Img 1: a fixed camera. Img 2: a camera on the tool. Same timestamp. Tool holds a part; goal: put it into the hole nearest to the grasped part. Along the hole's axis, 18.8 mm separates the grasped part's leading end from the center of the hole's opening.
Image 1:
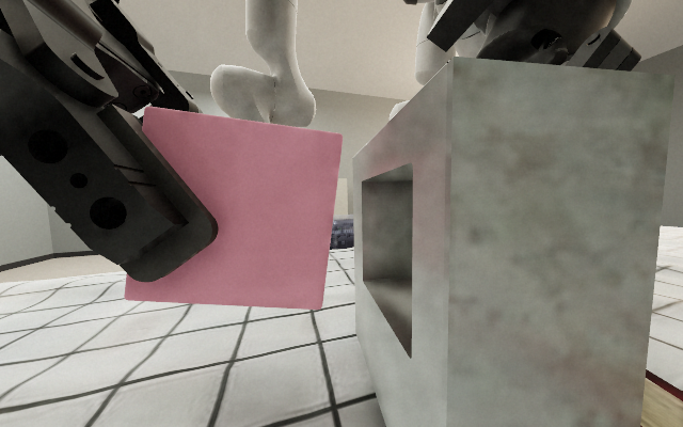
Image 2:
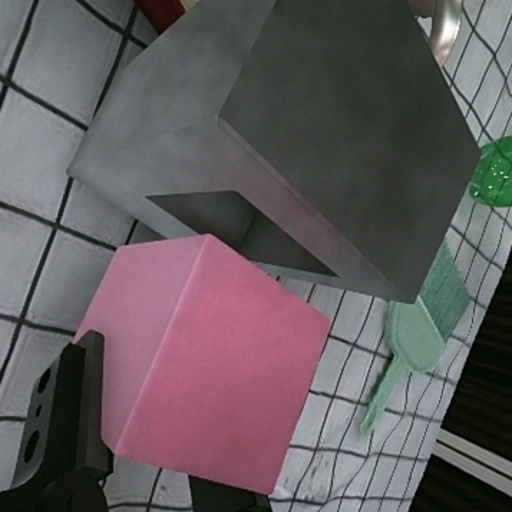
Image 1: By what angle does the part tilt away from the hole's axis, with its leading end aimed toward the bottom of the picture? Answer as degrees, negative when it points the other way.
+9
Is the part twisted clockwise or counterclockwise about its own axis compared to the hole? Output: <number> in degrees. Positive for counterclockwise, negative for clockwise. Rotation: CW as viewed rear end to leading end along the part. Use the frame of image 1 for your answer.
+2
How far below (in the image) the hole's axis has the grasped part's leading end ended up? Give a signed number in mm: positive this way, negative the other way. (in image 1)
-10.7
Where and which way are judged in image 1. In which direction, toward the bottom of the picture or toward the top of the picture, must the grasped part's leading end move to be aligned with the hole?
down
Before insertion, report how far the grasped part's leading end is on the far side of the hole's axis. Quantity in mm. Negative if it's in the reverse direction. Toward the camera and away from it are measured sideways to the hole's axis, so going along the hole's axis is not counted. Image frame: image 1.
+4.6
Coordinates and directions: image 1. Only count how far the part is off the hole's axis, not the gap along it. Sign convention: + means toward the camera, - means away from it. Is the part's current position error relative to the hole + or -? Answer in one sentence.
The error is -.
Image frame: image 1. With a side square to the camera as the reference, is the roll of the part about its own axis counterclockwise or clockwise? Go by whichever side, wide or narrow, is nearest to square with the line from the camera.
clockwise
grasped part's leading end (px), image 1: (328, 218)
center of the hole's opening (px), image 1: (378, 243)
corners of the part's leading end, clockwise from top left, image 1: (344, 132), (322, 312), (319, 263), (331, 168)
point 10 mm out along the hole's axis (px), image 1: (353, 244)
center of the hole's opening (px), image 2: (233, 233)
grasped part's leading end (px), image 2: (215, 278)
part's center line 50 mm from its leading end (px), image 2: (153, 434)
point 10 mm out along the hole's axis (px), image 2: (221, 258)
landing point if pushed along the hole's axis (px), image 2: (241, 226)
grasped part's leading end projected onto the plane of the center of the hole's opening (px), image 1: (373, 216)
